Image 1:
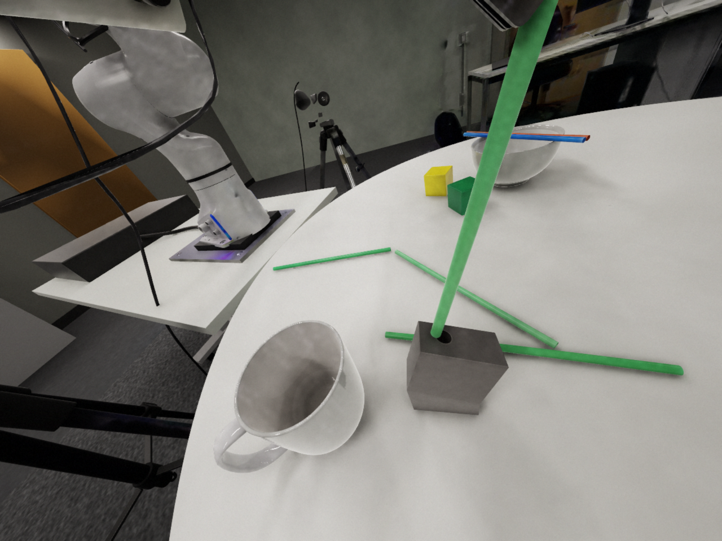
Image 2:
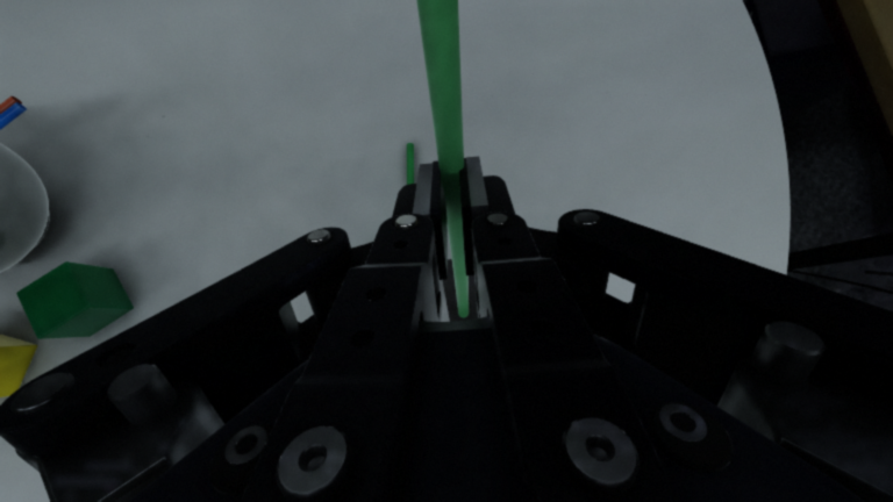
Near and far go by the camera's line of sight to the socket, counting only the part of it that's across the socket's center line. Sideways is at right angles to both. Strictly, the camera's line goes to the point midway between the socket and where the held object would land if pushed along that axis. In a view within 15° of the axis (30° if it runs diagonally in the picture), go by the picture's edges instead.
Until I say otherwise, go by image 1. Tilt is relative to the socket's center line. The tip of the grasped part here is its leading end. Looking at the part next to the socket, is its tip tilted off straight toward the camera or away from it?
Its tip is tilted off away from the camera.
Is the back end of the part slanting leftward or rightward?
It slants leftward.
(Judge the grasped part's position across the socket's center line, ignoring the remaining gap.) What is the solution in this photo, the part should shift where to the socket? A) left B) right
B
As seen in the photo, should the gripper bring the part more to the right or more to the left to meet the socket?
It should bring it more to the right.
